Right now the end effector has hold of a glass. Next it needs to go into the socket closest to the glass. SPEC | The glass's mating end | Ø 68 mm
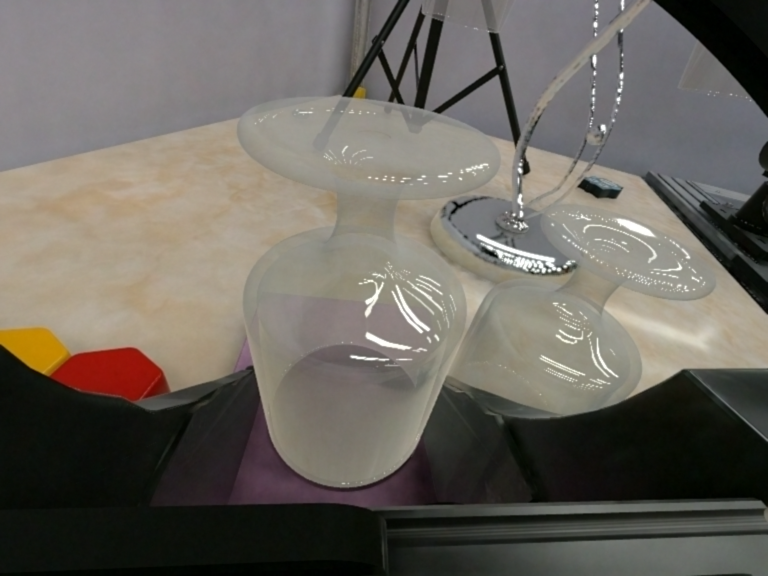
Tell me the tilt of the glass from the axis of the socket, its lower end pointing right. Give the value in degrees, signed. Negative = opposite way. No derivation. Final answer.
3

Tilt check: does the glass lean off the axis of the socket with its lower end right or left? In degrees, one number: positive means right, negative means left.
3

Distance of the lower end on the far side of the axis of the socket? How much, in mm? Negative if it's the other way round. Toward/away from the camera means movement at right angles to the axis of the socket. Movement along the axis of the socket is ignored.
0

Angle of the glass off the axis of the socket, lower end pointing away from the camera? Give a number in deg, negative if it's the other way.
1

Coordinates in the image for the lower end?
(348, 402)

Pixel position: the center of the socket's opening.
(347, 404)

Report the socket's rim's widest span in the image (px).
158 px

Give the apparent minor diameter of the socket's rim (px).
147 px

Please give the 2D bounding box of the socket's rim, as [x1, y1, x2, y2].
[264, 344, 422, 492]

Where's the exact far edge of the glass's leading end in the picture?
(359, 343)

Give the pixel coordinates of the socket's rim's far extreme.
(358, 345)

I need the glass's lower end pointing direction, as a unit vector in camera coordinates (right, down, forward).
[-0.12, 0.76, 0.64]

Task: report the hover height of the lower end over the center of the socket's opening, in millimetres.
2 mm

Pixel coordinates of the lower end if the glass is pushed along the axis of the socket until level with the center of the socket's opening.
(348, 404)

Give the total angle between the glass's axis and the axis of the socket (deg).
3 degrees
